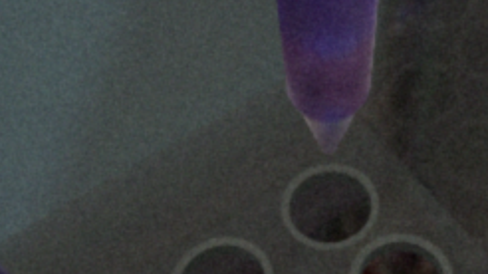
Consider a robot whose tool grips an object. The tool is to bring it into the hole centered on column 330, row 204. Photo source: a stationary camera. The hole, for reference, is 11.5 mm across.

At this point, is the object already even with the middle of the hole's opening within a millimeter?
No
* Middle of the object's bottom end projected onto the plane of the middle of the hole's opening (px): (330, 169)
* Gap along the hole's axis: 4.4 mm
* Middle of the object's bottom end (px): (328, 151)

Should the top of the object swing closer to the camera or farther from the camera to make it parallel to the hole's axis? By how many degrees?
3° farther
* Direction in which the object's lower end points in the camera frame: [-0.03, 0.54, 0.84]

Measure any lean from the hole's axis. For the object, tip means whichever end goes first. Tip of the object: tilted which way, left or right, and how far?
3° to the left

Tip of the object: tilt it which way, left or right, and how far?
3° to the right

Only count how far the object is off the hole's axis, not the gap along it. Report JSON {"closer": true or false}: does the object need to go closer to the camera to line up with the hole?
{"closer": true}

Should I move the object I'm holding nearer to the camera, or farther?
I should move it nearer.
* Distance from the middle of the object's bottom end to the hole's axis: 6.0 mm
